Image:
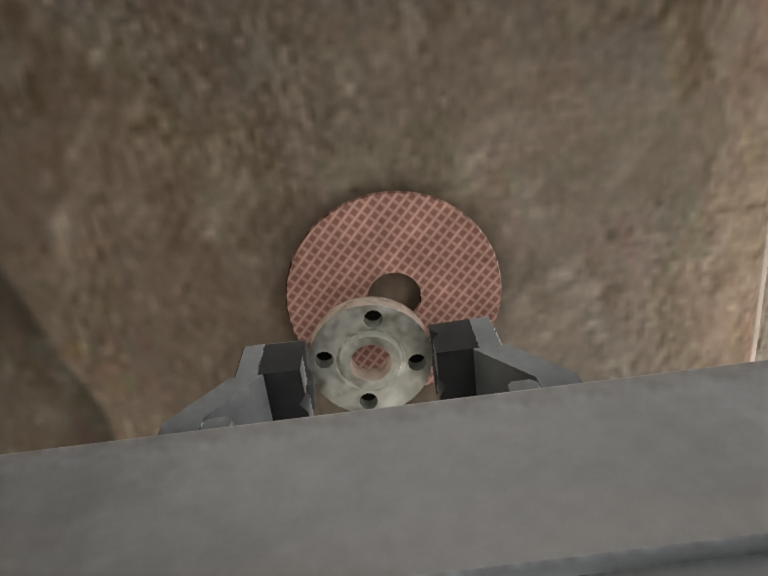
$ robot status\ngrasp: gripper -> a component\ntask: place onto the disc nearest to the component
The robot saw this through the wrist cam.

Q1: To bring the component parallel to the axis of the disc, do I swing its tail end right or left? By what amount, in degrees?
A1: 0°
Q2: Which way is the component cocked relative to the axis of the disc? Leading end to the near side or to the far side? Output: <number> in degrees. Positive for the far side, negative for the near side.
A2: 0
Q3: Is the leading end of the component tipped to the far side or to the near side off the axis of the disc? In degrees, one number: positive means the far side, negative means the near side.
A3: 0
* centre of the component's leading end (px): (370, 351)
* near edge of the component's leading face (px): (363, 296)
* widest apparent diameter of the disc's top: 217 px
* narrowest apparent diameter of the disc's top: 198 px
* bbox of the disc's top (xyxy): [286, 193, 500, 391]
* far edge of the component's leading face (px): (376, 402)
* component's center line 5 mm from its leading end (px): (370, 361)
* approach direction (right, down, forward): [-0.05, -0.38, 0.92]
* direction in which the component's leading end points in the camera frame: [-0.05, -0.39, 0.92]
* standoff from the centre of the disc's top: 32.9 mm
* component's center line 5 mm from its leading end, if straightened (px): (370, 361)
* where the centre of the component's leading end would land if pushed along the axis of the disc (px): (366, 298)
